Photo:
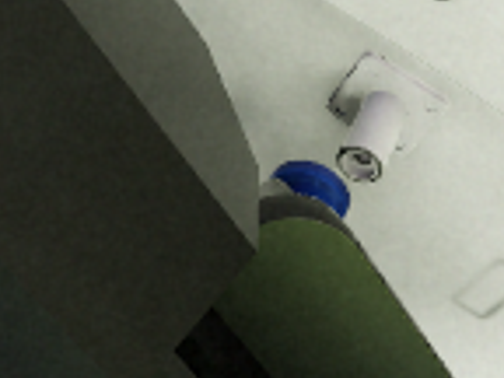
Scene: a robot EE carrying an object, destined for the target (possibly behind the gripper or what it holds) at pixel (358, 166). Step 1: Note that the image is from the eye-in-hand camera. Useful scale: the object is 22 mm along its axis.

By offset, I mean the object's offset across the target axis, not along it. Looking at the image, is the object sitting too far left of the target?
Yes

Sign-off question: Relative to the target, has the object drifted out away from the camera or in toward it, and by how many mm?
Out away from the camera, 4.4 mm
